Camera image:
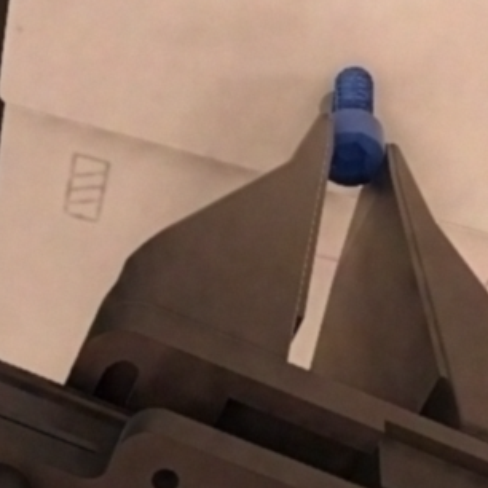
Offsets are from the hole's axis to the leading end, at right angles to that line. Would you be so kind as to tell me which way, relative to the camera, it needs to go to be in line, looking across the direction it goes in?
Away from the camera
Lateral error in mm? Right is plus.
2 mm
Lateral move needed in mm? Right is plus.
-2 mm
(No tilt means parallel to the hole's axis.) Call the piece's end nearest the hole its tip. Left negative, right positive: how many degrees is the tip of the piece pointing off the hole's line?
-2.4°
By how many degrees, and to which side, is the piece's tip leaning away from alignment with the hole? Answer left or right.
2.4 degrees, left
